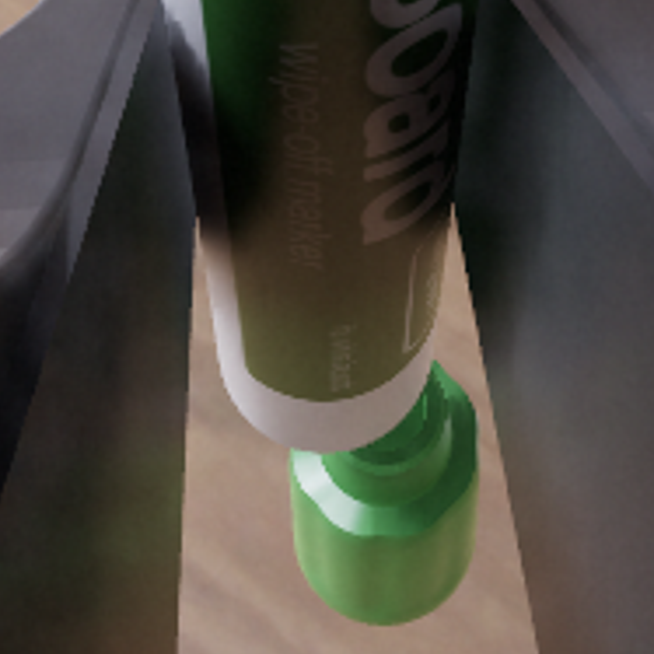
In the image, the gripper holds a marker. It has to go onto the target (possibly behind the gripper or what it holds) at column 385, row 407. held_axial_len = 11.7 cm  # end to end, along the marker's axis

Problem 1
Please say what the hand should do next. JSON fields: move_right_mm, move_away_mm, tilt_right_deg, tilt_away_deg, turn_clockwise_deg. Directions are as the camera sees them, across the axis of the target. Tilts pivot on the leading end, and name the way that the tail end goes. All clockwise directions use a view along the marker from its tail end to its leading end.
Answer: {"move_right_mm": 4.7, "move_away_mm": 0.1, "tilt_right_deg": -1, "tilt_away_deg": 6, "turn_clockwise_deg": 0}
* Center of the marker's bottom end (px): (326, 340)
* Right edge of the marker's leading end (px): (433, 336)
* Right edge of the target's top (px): (448, 404)
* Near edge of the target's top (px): (387, 473)
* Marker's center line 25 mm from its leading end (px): (324, 223)
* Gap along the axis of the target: 13.7 mm
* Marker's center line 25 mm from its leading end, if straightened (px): (319, 187)
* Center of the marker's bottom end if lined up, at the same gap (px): (385, 336)
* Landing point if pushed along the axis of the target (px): (329, 410)
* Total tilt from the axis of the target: 6°
